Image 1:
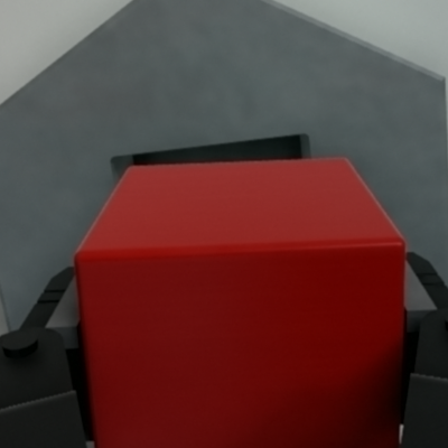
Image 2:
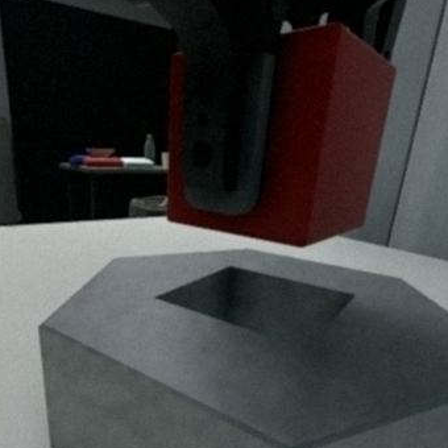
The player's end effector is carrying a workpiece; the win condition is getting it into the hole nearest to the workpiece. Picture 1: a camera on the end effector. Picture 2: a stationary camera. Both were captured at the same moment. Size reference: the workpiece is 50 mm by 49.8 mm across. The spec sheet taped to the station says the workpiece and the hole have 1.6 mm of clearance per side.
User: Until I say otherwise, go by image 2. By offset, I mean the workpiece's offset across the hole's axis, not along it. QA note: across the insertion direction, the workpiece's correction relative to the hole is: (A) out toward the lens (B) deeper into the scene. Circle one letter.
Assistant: A
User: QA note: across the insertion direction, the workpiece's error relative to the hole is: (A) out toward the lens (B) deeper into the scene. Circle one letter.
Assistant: B
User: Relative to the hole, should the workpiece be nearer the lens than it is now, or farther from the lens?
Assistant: Nearer
